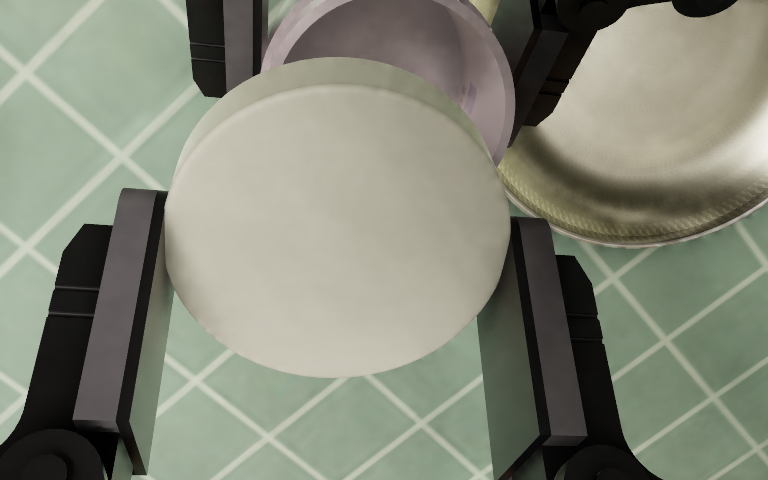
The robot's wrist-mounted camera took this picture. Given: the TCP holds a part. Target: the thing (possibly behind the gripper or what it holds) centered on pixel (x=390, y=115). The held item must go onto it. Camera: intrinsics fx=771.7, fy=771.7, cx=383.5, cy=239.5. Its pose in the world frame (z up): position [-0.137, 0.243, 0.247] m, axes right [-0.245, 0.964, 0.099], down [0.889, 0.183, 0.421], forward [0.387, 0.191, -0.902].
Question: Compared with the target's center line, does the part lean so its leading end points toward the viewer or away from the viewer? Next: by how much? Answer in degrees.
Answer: Toward, 8°

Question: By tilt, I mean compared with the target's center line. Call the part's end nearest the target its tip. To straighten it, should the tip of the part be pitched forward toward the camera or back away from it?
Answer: The tip should be pitched back away from the camera.

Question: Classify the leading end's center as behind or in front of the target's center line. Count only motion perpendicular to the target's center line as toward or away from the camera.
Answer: Behind

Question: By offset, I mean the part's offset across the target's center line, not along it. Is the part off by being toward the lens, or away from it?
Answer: Away from the lens, 9.0 mm.

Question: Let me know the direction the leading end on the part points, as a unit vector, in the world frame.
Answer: [-0.14, -0.02, -0.99]

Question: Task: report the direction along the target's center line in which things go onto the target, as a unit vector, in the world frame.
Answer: [0.00, 0.00, -1.00]

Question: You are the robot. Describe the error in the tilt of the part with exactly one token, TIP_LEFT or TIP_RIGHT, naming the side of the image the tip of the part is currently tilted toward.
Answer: TIP_RIGHT

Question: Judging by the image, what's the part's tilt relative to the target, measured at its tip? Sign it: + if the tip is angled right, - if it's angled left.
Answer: 3°

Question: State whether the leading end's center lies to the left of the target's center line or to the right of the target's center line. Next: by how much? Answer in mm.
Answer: Left, 12.6 mm

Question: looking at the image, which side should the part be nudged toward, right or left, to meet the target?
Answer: right

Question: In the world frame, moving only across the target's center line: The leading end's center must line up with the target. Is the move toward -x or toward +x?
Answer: -x
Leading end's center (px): (337, 212)
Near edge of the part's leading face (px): (295, 60)
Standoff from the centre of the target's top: 16.1 mm
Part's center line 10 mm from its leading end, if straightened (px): (340, 237)
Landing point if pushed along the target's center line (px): (333, 177)
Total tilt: 8°
